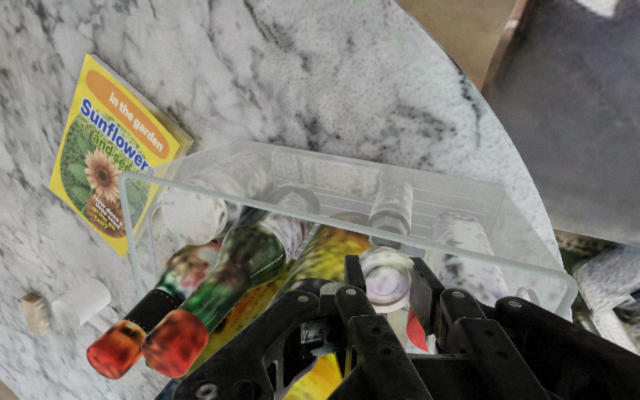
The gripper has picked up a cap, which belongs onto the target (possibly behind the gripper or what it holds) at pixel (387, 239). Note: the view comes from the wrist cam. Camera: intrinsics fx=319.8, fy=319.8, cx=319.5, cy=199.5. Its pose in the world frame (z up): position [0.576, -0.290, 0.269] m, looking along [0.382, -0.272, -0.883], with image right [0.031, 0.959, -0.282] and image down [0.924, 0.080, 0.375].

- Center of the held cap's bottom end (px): (379, 269)
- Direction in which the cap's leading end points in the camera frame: [0.00, -0.32, 0.95]
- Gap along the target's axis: 35.6 mm
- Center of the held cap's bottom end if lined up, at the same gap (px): (380, 271)
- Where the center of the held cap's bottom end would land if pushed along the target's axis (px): (386, 237)
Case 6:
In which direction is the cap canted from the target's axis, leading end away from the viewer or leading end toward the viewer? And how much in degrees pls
Away, 6°
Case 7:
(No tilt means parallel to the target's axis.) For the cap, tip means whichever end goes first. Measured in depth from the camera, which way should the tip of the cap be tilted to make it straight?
Toward the camera
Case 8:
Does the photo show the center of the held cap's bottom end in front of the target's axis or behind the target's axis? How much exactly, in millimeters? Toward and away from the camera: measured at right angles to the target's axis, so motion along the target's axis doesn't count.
In front, 0.8 mm
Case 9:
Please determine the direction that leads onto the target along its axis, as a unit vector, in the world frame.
[0.00, 0.00, -1.00]
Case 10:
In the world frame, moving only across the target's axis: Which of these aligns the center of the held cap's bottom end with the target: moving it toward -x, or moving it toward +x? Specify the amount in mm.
+x, 0.9 mm
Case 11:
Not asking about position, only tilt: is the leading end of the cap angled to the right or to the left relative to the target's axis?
Left
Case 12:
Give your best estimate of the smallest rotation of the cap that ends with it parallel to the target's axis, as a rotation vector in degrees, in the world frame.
[16, 4, 0]
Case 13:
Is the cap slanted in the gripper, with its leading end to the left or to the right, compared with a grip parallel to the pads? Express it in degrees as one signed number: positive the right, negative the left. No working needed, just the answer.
0
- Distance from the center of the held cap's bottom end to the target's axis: 1.1 mm
